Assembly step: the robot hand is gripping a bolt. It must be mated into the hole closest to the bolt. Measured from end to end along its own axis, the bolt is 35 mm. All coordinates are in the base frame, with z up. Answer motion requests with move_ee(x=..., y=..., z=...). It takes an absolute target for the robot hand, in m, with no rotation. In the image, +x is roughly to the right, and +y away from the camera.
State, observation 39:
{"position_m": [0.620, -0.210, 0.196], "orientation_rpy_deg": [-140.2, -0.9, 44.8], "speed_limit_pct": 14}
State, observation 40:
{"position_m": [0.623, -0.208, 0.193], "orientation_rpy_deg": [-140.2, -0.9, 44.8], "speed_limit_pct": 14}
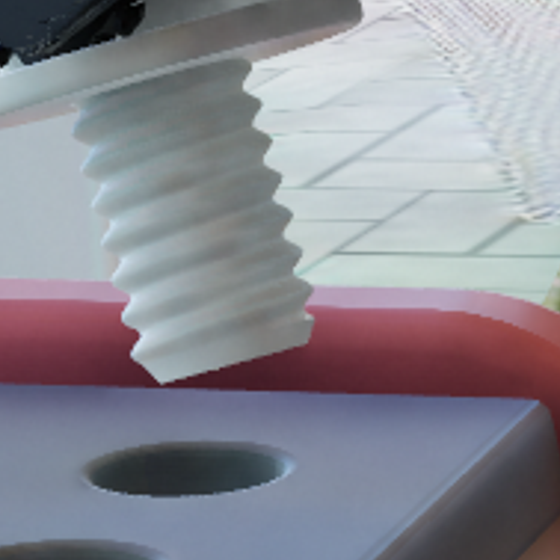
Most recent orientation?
[-140.2, -0.9, 44.8]
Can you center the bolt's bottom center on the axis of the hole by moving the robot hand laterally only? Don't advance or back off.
move_ee(x=0.618, y=-0.204, z=0.193)
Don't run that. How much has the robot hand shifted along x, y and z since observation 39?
[0.003, 0.002, -0.003]
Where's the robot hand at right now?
[0.623, -0.208, 0.193]
